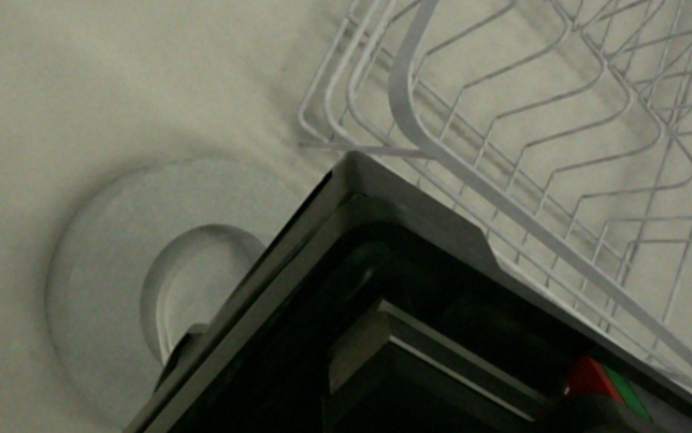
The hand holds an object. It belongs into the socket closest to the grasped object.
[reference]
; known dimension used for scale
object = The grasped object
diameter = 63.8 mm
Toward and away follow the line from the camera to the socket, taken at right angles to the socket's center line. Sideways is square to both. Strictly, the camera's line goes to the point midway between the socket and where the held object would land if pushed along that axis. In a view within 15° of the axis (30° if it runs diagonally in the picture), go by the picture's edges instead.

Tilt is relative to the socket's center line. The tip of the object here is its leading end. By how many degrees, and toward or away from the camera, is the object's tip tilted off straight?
15 degrees, away from the camera.
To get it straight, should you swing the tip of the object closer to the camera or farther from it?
closer
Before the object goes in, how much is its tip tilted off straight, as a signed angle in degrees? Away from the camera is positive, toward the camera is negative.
+15°
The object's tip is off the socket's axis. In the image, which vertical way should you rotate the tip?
Down
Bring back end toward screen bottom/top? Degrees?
Toward screen top, 22°
